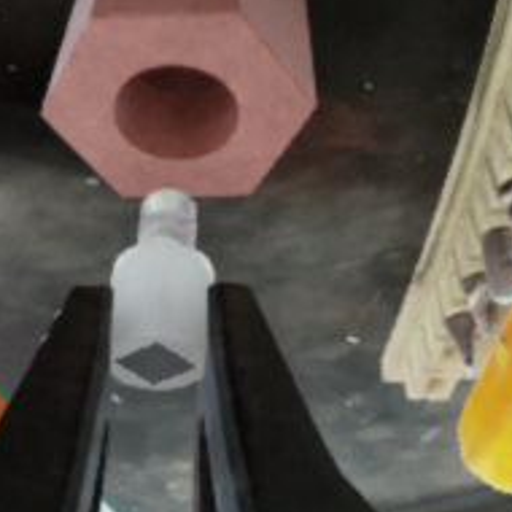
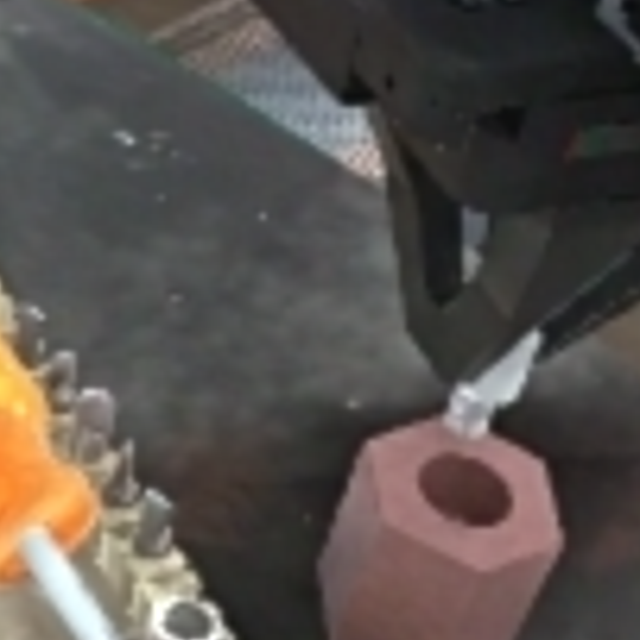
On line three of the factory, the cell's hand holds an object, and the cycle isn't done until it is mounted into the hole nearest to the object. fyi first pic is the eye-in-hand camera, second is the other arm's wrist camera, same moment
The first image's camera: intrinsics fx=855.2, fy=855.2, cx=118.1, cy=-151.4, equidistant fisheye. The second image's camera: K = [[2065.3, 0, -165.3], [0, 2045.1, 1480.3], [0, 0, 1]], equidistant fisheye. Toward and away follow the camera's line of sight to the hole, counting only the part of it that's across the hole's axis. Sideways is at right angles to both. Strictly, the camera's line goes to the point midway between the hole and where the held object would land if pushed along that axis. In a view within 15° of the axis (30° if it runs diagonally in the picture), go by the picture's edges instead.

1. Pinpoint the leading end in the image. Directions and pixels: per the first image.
[169, 206]

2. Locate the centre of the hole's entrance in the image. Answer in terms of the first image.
[175, 114]

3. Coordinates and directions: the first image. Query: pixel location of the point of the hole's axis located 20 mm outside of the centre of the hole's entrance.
[163, 223]

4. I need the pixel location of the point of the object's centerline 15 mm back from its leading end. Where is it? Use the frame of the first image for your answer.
[161, 296]

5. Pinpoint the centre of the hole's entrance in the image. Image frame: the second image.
[465, 490]

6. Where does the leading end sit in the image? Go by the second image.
[465, 422]

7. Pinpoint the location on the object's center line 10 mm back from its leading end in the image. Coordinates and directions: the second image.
[481, 384]

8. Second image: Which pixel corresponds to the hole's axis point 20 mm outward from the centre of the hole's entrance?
[499, 414]

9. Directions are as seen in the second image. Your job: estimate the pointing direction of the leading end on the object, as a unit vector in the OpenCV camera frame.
[-0.02, 0.22, 0.98]

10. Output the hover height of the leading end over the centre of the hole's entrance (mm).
11.6 mm

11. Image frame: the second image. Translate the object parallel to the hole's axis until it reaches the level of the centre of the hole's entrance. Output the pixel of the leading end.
[446, 465]

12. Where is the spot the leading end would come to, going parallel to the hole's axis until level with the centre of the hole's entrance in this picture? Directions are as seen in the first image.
[175, 147]

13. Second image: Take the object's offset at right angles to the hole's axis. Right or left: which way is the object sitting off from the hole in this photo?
left

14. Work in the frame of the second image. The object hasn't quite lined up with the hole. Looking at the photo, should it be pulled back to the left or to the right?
It should be pulled back to the right.

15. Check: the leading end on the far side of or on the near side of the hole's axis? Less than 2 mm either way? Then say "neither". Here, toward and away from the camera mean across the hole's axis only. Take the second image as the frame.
far side

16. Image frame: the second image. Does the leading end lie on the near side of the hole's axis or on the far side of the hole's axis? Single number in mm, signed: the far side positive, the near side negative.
3.8
